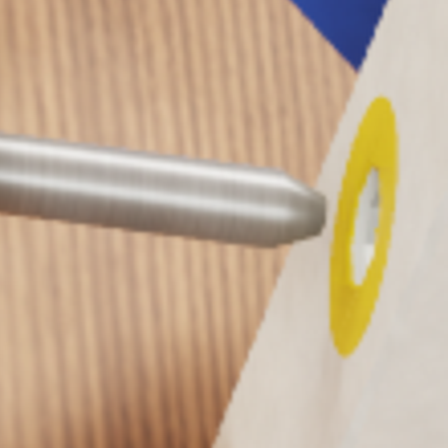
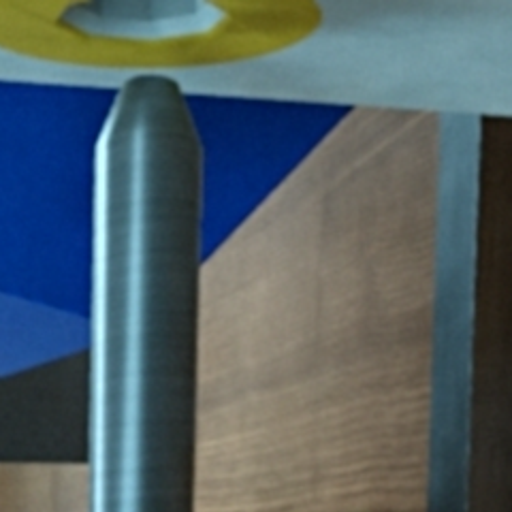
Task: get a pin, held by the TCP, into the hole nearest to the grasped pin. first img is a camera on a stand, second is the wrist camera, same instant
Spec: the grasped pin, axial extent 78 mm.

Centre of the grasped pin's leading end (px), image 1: (322, 215)
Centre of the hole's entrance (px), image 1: (363, 226)
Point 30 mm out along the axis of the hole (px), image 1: (65, 183)
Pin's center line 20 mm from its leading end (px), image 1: (126, 189)
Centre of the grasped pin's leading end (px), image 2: (150, 80)
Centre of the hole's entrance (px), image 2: (142, 21)
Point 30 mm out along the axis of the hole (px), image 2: (135, 435)
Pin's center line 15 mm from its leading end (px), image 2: (146, 284)
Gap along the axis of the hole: 3.7 mm
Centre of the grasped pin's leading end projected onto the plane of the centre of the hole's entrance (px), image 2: (151, 29)
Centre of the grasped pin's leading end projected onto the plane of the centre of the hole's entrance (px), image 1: (359, 221)

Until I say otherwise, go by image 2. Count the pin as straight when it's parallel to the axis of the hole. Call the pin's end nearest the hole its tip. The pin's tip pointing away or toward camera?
away

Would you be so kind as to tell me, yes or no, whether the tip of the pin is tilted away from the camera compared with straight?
Yes

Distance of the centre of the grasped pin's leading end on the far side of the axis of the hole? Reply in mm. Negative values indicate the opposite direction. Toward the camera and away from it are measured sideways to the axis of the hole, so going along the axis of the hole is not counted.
+2.0

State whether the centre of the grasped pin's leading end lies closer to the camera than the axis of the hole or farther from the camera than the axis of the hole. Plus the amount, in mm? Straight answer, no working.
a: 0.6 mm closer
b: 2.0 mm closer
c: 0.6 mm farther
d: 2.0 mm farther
d

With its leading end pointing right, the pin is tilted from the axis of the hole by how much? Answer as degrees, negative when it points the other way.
0

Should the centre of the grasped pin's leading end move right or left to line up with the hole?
Left

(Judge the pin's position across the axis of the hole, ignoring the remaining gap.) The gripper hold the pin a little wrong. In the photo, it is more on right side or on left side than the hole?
Right side
